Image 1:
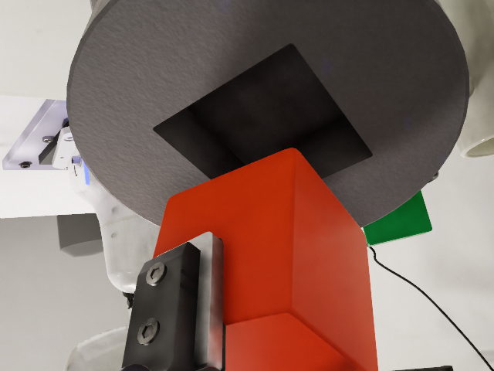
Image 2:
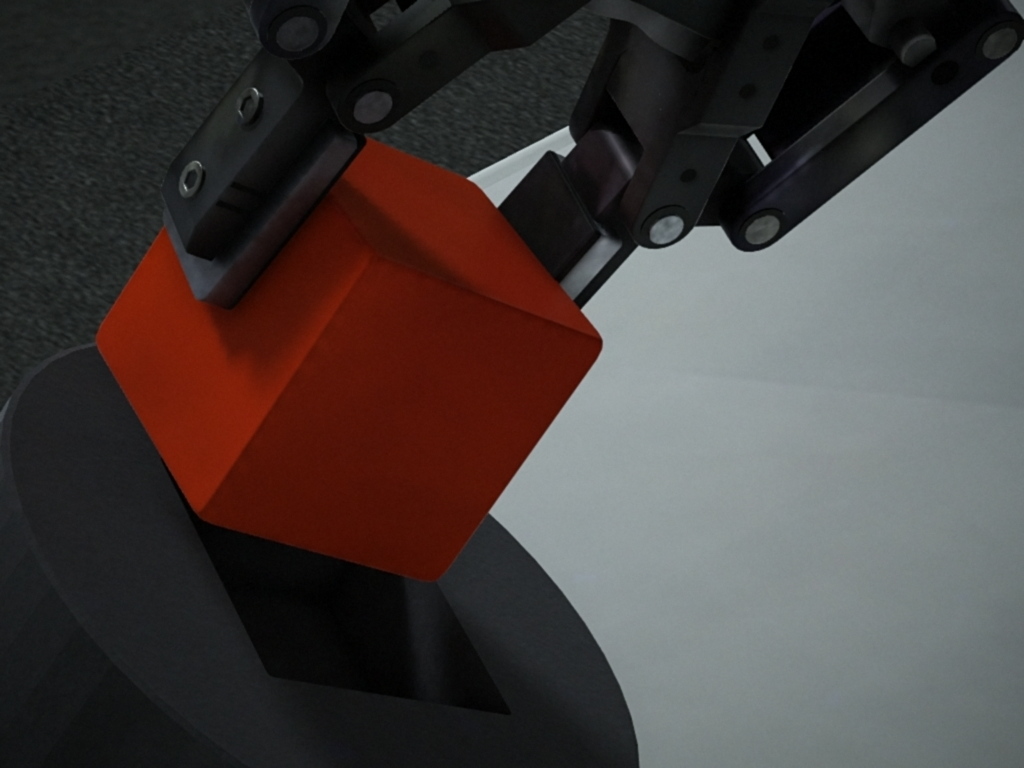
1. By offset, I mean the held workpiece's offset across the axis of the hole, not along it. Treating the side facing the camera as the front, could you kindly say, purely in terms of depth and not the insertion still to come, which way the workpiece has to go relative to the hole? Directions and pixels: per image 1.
Toward the front

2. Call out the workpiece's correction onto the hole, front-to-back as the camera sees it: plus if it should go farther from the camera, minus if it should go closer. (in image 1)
-21.9 mm

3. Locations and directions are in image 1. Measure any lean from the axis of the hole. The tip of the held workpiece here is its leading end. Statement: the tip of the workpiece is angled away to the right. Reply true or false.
true
